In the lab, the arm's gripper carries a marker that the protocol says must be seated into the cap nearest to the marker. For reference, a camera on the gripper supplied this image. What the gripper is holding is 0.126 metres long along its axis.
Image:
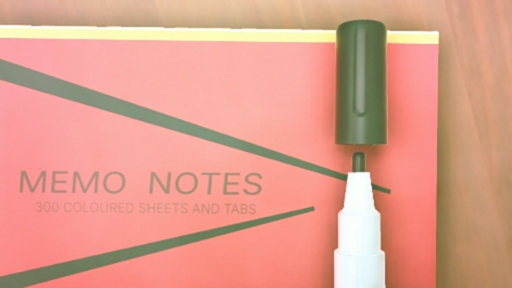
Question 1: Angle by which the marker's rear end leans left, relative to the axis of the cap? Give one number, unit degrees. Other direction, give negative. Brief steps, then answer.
Leading end at x=358, y=151
30 mm back along its center line: x=359, y=254
If it were straight, that would be at x=358, y=254
The difference has a component of 1.0 px right
At about 3.5 px/mm, that's 1.0 / 3.5 = 0.3 mm
Its rear end leans asin(0.3 / 30) = 1° that way, so its leading end points left
So: -1

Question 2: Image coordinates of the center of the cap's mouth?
x=360, y=144

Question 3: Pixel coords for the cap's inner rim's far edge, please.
x=360, y=144

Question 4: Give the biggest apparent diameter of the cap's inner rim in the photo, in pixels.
43 px

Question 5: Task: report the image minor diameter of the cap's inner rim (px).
1 px

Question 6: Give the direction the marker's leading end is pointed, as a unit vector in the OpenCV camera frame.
[0.00, -1.00, 0.01]

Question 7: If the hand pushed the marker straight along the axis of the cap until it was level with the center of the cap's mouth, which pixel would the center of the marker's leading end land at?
x=358, y=144

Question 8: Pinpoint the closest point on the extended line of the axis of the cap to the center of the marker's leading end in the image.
x=360, y=152

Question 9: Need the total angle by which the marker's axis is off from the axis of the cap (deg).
1°
